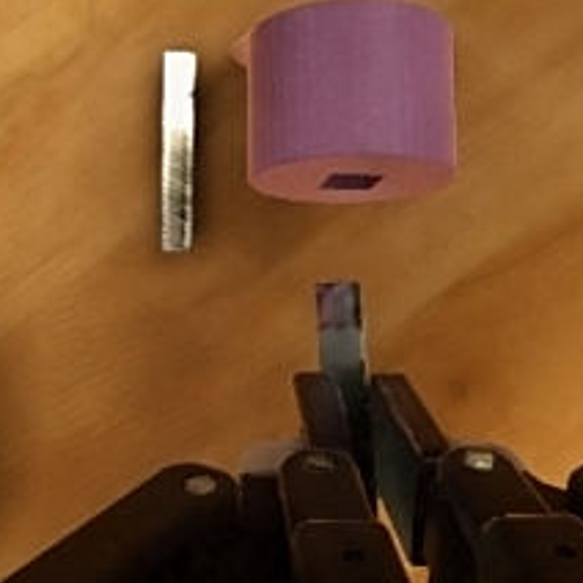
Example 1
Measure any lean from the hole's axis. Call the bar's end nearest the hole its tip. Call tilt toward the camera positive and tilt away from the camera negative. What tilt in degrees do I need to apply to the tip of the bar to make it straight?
+9°
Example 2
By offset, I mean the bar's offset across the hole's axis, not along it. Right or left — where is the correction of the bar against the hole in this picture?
Right
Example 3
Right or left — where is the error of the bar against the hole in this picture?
Left
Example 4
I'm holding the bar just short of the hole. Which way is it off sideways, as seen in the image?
Left.
